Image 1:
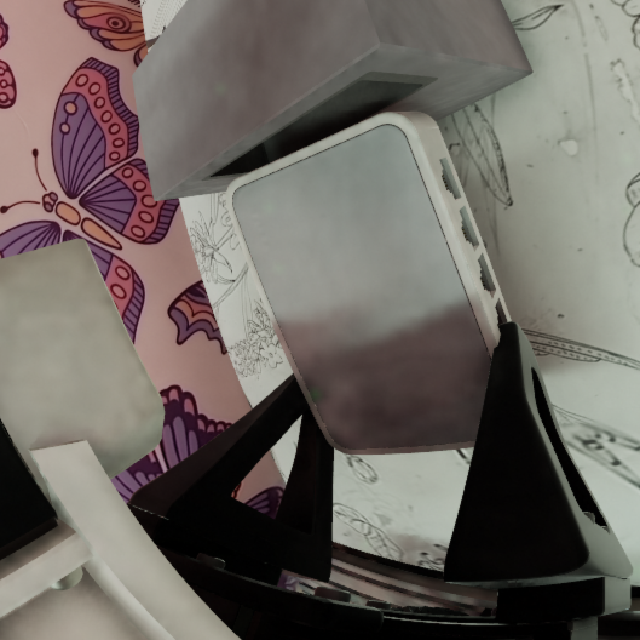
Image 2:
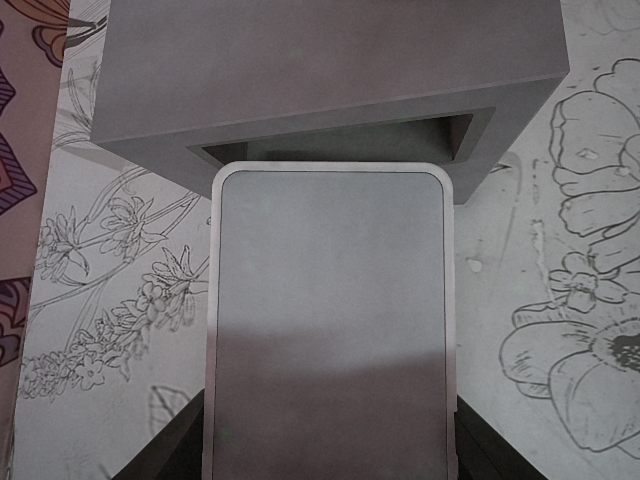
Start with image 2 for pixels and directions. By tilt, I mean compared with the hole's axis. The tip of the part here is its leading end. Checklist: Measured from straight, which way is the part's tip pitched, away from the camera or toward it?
The tip is pitched 5° toward the camera.
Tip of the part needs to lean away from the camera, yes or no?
Yes
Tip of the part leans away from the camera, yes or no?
No
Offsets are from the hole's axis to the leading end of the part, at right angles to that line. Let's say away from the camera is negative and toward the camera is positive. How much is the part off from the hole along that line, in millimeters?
-5.6 mm
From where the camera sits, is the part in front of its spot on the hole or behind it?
behind
